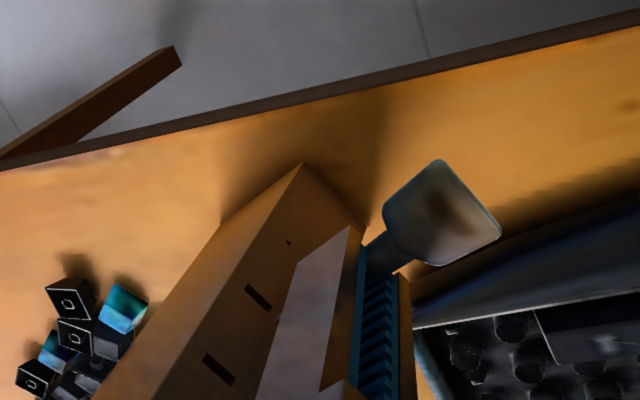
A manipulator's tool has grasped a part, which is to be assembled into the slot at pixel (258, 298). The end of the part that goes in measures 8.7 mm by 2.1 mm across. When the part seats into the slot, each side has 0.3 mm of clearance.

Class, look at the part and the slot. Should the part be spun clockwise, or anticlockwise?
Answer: clockwise

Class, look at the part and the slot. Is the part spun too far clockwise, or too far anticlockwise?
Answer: anticlockwise

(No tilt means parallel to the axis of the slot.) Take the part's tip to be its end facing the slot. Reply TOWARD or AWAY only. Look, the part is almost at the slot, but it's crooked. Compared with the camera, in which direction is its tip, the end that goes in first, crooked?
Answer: TOWARD

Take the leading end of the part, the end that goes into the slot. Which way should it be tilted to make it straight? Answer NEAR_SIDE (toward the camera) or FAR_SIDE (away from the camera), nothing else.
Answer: FAR_SIDE

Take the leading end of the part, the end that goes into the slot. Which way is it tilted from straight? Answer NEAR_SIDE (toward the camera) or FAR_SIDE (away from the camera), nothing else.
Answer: NEAR_SIDE

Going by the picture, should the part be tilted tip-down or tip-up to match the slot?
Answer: tip-up

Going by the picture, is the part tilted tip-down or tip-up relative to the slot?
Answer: tip-down

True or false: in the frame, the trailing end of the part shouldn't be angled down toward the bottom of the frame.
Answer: False

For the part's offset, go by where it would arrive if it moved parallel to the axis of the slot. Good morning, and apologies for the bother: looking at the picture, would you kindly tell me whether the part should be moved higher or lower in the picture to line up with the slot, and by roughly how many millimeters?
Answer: Higher, by 9.1 mm

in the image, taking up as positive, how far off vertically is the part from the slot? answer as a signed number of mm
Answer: -9.1 mm
